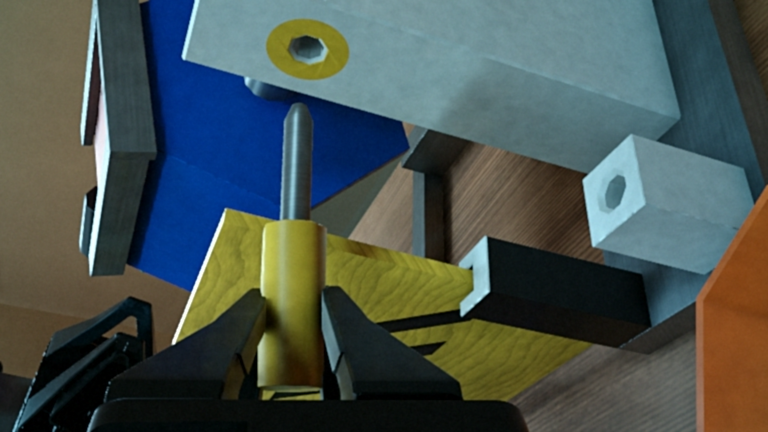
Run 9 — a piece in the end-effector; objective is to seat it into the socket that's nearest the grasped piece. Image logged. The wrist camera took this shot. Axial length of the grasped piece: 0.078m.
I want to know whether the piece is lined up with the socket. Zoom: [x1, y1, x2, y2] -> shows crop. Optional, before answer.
[180, 0, 430, 250]
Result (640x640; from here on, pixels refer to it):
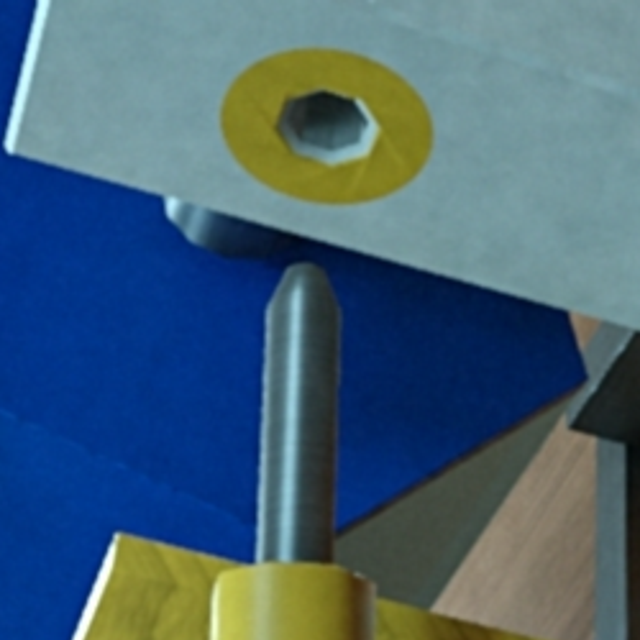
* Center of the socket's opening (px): x=327, y=130
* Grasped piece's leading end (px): x=306, y=270
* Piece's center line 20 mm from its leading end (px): x=299, y=439
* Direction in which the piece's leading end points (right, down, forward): [0.00, -0.95, 0.31]
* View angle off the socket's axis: 44°
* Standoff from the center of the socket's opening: 2.99 cm
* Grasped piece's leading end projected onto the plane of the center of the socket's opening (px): x=328, y=81
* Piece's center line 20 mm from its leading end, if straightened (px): x=289, y=413
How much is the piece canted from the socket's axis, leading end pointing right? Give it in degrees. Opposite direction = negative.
-4
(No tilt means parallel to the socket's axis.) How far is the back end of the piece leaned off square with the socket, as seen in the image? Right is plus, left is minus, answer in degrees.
4°
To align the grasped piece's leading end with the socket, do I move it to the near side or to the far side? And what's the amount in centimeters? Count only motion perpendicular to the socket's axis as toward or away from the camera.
0.78 cm to the far side
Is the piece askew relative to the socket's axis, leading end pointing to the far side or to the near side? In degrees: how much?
15° to the near side
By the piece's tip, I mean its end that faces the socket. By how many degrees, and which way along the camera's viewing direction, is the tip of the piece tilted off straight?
15° toward the camera
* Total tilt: 16°
